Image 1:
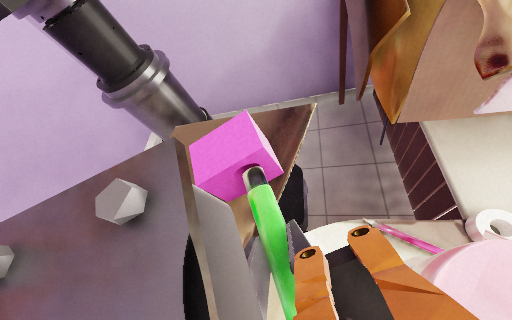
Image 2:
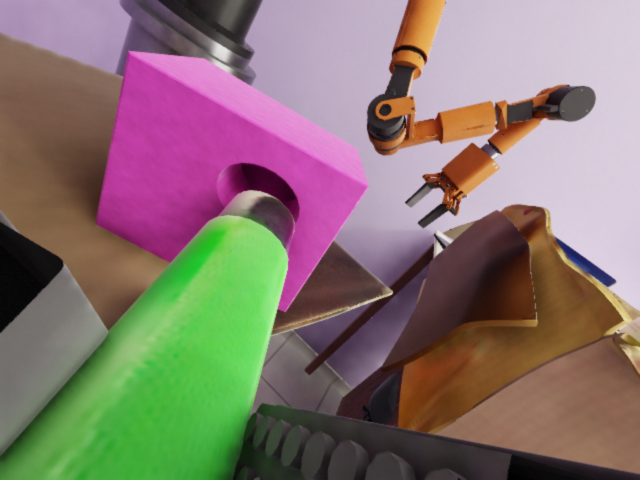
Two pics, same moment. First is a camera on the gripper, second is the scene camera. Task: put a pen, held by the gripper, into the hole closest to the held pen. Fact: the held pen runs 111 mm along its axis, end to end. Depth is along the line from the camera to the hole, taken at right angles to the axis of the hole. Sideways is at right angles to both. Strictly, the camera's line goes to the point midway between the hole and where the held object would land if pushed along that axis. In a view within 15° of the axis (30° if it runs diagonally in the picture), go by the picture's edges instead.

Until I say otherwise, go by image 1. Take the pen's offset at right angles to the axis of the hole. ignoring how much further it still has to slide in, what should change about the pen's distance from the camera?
make it closer
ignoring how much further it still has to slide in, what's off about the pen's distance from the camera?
it's too far
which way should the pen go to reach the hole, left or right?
left
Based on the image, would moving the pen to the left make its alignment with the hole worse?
No
